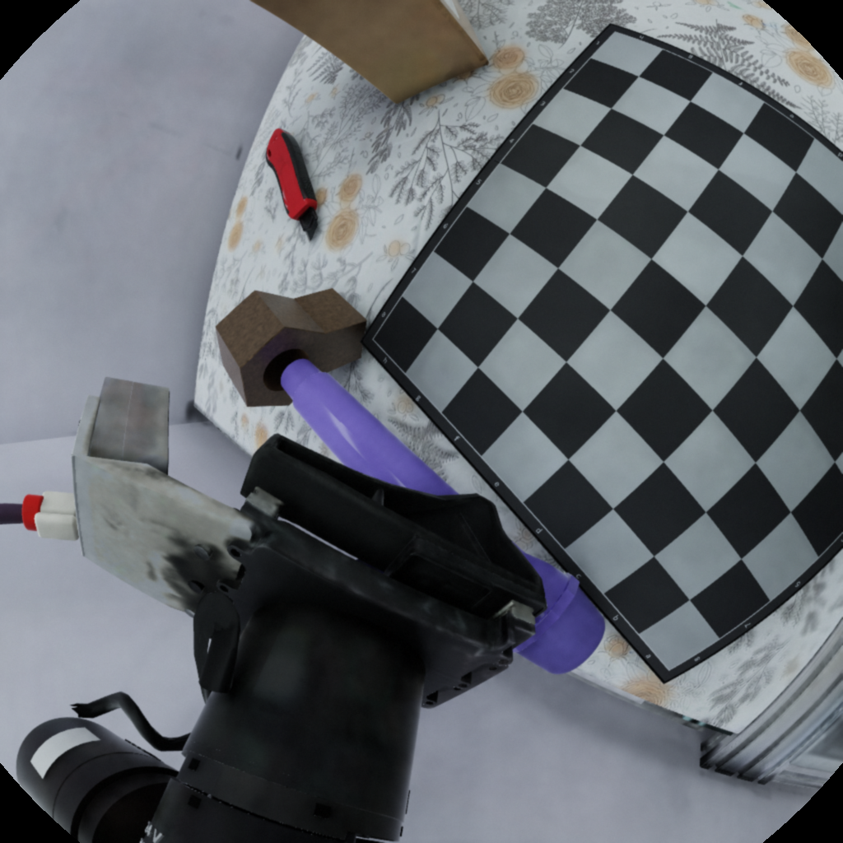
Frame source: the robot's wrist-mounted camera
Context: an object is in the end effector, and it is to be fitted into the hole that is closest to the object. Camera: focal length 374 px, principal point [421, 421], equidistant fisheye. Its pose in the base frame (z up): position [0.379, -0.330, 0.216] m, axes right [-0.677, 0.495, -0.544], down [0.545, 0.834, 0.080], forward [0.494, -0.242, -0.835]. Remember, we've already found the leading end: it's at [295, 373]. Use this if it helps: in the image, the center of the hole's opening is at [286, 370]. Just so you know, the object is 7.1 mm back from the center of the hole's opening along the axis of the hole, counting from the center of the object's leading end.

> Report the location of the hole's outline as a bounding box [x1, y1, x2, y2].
[263, 348, 309, 391]

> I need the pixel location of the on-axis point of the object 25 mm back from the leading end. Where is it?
[317, 396]

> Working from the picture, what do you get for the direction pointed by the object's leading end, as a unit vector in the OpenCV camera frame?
[-0.70, -0.63, 0.35]

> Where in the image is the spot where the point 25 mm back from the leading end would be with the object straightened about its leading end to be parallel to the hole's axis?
[315, 398]

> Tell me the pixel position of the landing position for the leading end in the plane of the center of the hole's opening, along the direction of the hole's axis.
[290, 367]

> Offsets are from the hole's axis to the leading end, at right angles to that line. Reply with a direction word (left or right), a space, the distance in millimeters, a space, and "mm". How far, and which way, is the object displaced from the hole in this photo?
right 3.5 mm

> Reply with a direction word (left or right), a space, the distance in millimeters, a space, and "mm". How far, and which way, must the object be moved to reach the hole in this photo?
left 3.5 mm

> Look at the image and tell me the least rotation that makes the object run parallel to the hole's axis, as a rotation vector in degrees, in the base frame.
[2, 1, -3]

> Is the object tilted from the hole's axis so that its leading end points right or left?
left

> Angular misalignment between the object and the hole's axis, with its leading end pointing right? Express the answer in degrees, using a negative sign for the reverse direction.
-4.0

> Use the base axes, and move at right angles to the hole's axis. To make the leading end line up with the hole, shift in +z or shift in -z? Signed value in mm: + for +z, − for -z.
2.2

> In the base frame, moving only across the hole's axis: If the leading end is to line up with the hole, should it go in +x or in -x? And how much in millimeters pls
2.6 mm +x

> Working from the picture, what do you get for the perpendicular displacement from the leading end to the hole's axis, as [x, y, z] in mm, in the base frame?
[2.6, 0.7, 2.2]

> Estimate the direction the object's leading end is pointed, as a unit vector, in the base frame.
[0.30, -0.95, 0.04]

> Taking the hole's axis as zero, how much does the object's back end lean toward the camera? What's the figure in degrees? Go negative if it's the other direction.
0.3
